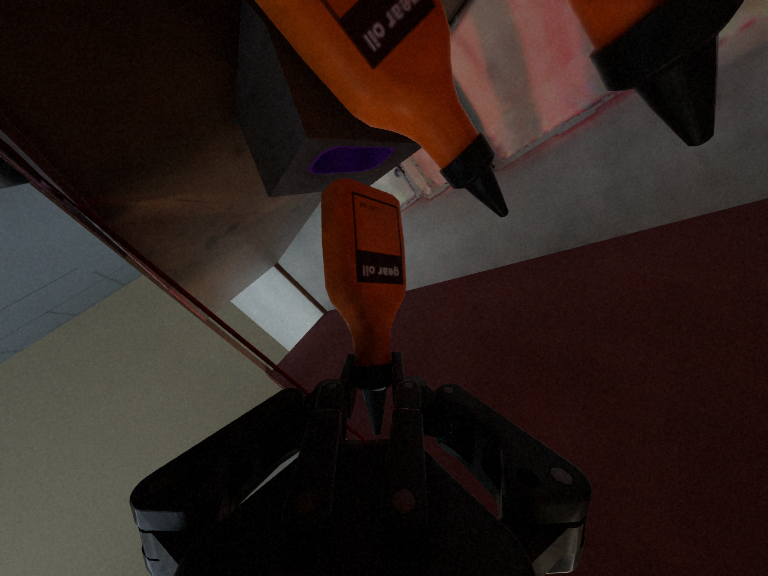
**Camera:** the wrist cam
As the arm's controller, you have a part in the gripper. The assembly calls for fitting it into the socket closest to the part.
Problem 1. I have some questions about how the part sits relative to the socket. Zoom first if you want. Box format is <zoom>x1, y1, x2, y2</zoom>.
<zoom>120, 100, 580, 560</zoom>
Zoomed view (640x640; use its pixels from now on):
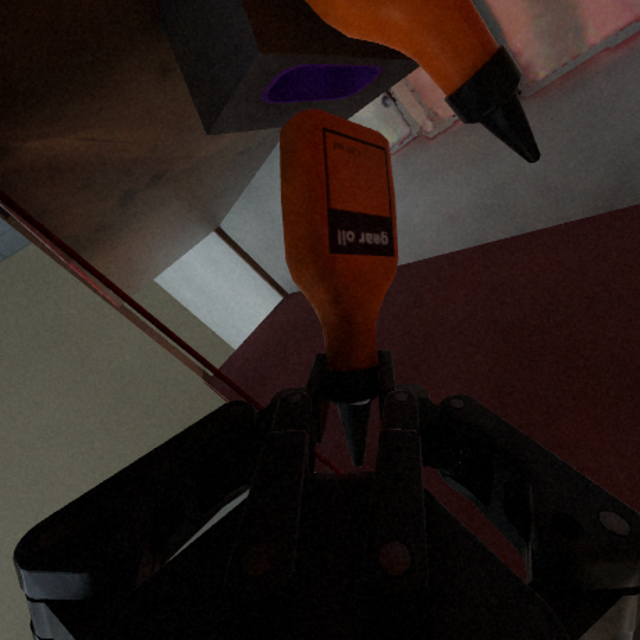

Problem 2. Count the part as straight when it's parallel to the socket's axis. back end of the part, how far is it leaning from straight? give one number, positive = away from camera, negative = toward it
-17°

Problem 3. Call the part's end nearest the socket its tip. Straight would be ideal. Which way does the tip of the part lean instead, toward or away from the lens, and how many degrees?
Away from the lens, 17°

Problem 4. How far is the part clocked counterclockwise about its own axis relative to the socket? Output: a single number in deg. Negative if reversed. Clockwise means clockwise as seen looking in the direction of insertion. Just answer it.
-1

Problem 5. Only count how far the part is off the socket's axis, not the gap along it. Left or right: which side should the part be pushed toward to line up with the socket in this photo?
right
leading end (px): (336, 133)
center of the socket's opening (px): (324, 84)
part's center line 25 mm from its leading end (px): (339, 179)
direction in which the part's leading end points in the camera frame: [-0.07, -0.99, 0.13]
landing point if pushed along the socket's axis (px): (321, 87)
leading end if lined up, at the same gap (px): (340, 130)
